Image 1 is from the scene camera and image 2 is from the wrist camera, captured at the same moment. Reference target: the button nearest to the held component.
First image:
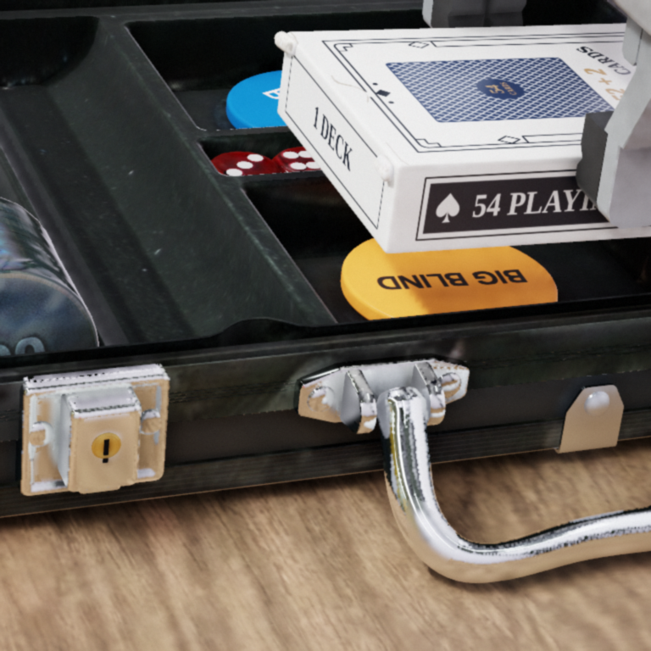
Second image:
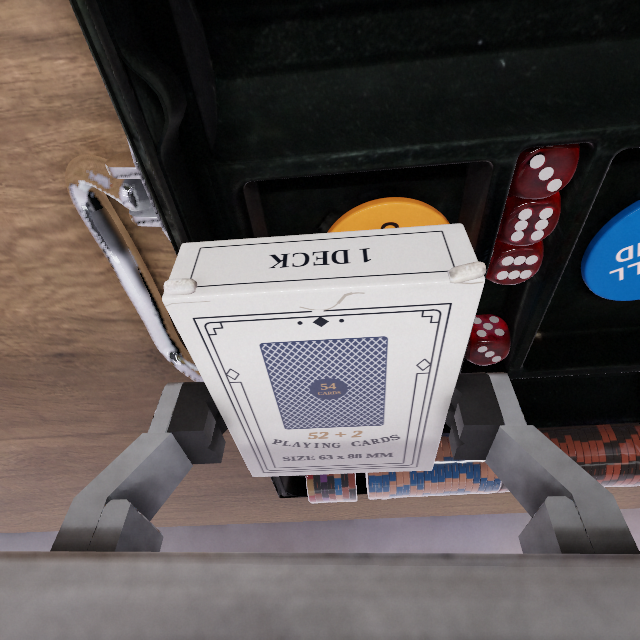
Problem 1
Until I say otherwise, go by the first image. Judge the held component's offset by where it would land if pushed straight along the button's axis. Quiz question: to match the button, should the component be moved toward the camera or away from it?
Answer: Away from it
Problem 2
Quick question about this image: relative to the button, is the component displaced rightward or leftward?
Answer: It's displaced rightward.
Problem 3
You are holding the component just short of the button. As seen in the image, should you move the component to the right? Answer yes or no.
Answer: No
